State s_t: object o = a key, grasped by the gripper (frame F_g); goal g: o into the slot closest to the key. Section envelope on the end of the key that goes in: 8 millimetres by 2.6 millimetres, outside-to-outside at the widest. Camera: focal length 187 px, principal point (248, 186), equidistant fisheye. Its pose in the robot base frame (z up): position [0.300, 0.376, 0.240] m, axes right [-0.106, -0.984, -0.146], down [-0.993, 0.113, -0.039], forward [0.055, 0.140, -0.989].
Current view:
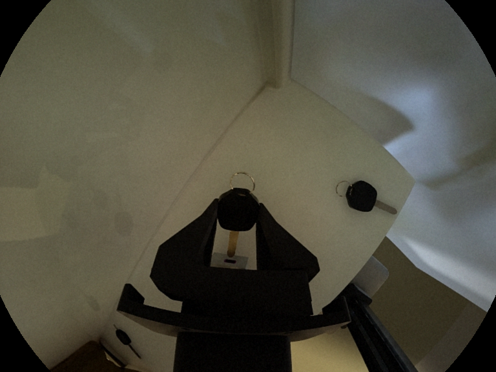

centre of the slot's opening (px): (230, 261)
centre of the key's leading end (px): (230, 256)
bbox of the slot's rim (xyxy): [225, 259, 235, 263]
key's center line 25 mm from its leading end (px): (233, 239)
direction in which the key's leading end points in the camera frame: [-0.16, 0.87, 0.46]
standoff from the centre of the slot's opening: 3.9 mm
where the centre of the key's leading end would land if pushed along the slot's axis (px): (230, 259)
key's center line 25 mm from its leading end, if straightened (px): (229, 235)
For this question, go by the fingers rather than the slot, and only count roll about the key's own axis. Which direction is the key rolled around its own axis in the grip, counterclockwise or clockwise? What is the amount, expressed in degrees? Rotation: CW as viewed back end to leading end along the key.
Can't tell exactly from this view: somewhere between 27.0° clockwise and 20.0° counterclockwise. I'd look again from closer, or from another side.
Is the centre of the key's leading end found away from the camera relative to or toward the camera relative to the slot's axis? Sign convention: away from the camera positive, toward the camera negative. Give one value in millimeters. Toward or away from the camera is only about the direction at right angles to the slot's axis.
2.3
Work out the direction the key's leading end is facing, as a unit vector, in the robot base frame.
[-0.83, 0.32, -0.46]
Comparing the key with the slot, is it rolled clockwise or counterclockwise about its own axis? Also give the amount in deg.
Hard to tell from this view: somewhere between 20.0° clockwise and 27.0° counterclockwise. A closer look or another angle would help.
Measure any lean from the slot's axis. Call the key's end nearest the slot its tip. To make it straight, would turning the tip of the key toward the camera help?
Yes
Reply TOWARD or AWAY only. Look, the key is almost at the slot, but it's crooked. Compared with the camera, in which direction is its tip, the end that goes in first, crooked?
AWAY
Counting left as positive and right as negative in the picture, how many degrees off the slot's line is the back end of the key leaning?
-6.8°
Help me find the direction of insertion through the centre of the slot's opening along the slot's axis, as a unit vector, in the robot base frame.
[-0.93, 0.17, -0.31]
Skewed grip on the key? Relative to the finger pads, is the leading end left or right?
left
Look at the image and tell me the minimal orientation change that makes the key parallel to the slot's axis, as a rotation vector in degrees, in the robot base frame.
[-1, 10, 9]
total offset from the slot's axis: 2.3 mm
